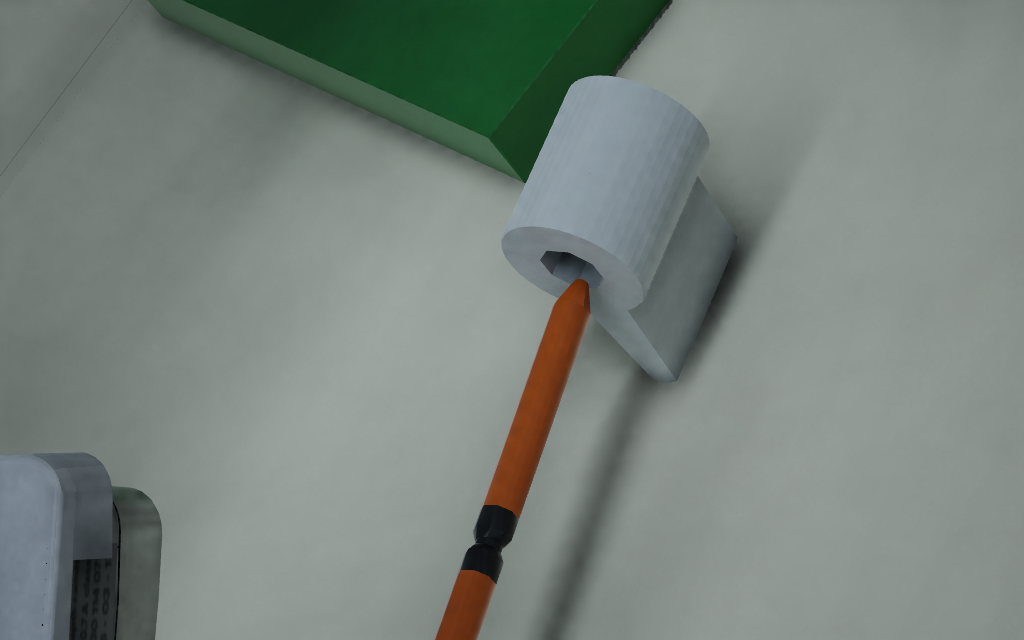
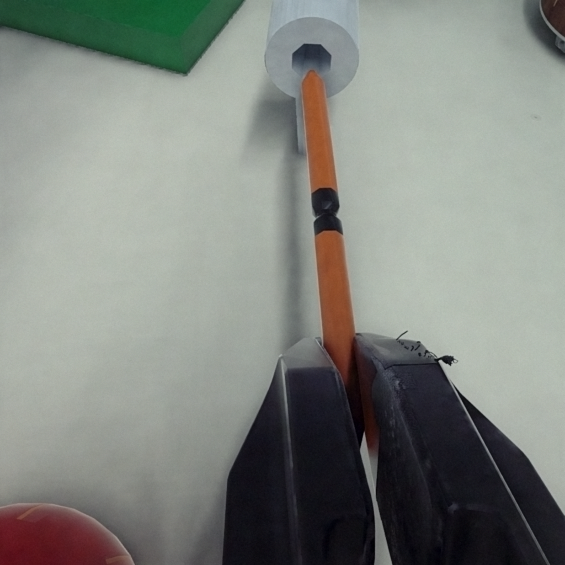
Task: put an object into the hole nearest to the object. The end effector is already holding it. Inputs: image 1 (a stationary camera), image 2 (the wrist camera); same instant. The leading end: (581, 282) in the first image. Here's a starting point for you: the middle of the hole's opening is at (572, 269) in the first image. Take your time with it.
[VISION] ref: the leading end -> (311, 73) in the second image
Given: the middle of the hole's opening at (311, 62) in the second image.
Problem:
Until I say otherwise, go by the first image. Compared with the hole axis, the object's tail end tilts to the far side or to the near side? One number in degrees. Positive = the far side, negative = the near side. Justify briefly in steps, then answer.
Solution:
Leading end at (581, 282)
50 mm back along its center line: (496, 522)
If it were straight, that would be at (474, 524)
The difference has a component of 9.0 px to the near side
At about 2.12 px/mm, that's 9.0 / 2.12 = 4.2 mm
Its tail end leans asin(4.2 / 50) = 5° that way, so its leading end points to the far side
So: -5
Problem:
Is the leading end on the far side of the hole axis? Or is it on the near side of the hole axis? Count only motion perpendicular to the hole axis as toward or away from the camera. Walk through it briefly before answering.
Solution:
The first image: leading end at (581, 282), hole at (572, 269)
The second image: leading end at (311, 73), hole at (311, 62)
Let g be the gap along the axis, d the offset away from the first image's camera, and s the offset to the right in the first image
s ≈ 2.5 mm
In the first image it looks 1.5 mm out along the axis: 0.91 g + 0.42 d = 1.5
In the second image it looks 0.3 mm across the axis (right is positive): -0.63 d + 0.78 s = 0.3
Solving: g = 0.4 mm, d = 2.6 mm
So: far side
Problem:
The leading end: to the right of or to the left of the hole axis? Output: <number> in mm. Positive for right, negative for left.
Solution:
+2.5
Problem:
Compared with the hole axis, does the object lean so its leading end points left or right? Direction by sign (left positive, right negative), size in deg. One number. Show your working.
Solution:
Leading end at (581, 282)
50 mm back along its center line: (496, 522)
If it were straight, that would be at (474, 524)
The difference has a component of 19.5 px right
At about 5.84 px/mm, that's 19.5 / 5.84 = 3.3 mm
Its tail end leans asin(3.3 / 50) = 4° that way, so its leading end points left
So: +4
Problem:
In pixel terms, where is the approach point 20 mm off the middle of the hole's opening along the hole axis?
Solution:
(529, 364)
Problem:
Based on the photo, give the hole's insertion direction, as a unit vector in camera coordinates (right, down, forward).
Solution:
[0.37, -0.83, 0.41]
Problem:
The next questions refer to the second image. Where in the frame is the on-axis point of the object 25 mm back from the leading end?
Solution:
(317, 131)
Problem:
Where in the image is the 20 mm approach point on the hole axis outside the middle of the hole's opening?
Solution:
(308, 108)
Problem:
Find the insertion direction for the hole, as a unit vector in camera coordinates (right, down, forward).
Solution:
[0.07, -0.85, 0.52]
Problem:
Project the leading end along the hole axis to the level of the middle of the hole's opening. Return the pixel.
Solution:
(311, 72)
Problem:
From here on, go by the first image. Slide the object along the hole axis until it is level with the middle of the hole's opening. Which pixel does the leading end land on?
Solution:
(582, 280)
